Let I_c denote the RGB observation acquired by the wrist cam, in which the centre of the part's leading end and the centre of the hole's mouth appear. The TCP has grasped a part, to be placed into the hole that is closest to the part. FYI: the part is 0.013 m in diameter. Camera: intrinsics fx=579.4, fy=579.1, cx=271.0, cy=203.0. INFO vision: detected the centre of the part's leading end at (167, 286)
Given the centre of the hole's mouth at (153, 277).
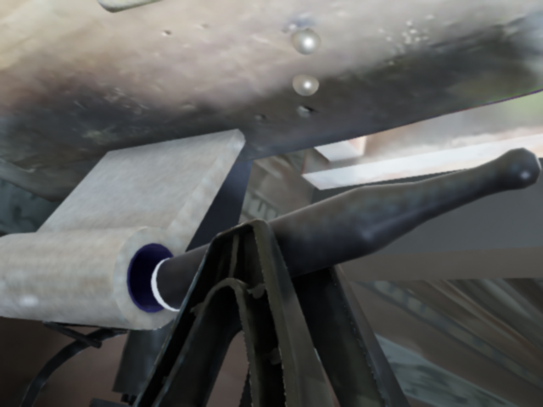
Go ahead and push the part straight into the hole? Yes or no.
No. Swing the part's rear end 14 degrees toward the bottom of the picture and 4 degrees to the far side, pivoting on its leading end. Shift the part 2 mm toward the top of the picture. Then push it straight in.
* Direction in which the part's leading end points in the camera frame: [-0.75, 0.30, 0.58]
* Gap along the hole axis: 4 mm
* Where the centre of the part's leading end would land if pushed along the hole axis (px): (155, 286)
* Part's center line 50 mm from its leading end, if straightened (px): (348, 292)
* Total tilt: 14 degrees
